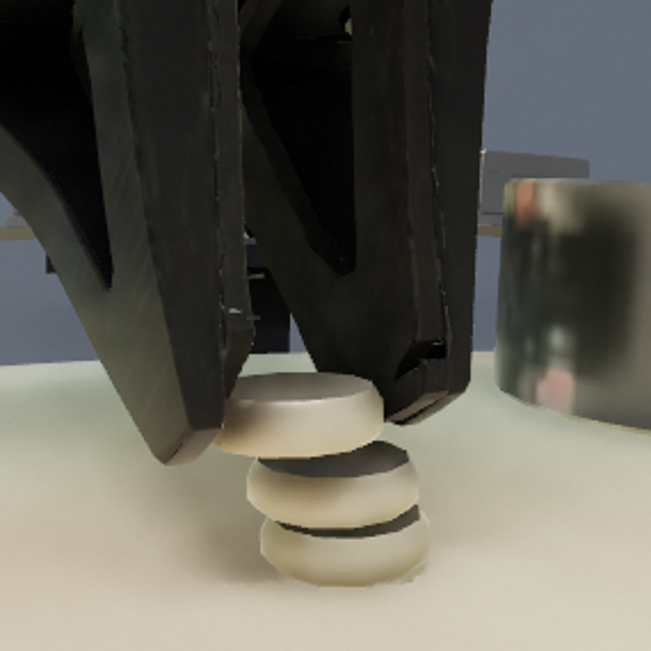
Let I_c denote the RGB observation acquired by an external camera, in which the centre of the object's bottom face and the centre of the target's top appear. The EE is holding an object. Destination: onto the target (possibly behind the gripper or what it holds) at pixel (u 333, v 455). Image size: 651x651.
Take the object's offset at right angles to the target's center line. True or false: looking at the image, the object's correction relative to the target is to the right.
True
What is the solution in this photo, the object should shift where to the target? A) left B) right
B
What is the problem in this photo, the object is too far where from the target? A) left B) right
A
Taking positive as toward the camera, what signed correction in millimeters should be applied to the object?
-4 mm
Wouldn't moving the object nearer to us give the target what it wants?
No
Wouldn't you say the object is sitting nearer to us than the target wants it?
Yes
